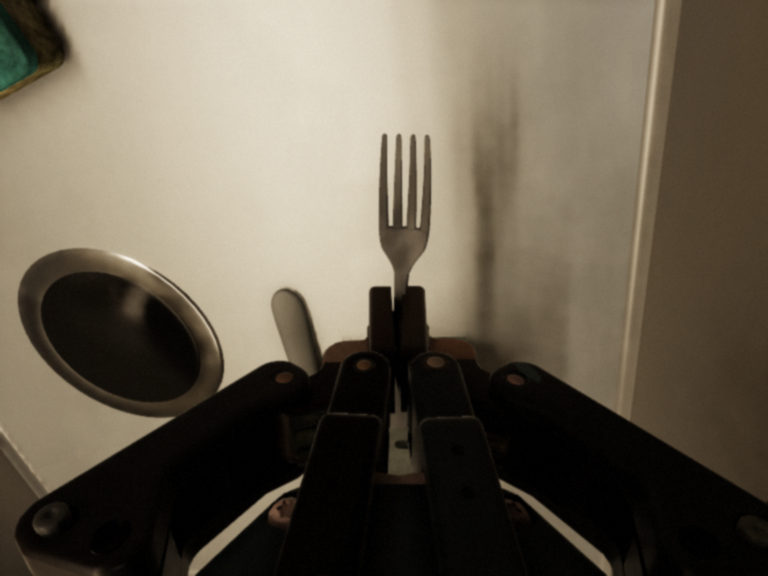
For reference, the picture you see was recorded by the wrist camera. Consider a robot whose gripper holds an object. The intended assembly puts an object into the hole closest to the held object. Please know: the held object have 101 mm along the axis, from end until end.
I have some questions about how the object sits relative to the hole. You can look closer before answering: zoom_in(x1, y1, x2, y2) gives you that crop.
zoom_in(340, 380, 440, 480)
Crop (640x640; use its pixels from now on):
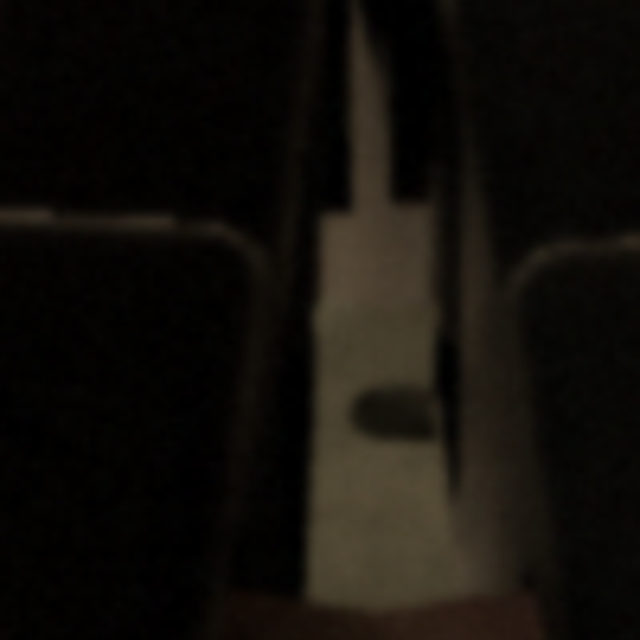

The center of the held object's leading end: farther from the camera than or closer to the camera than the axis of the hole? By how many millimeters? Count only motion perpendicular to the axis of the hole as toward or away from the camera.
closer, 2.7 mm

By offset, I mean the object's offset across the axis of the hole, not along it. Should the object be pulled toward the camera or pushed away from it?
pushed

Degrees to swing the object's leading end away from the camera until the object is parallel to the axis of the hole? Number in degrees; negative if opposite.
2

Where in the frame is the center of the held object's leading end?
(376, 301)

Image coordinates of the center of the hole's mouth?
(415, 413)

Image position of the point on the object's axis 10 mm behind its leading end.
(379, 159)

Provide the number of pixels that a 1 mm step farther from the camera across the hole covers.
13.3

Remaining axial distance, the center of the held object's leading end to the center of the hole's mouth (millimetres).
12.2 mm

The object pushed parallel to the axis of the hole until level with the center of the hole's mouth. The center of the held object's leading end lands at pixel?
(406, 453)
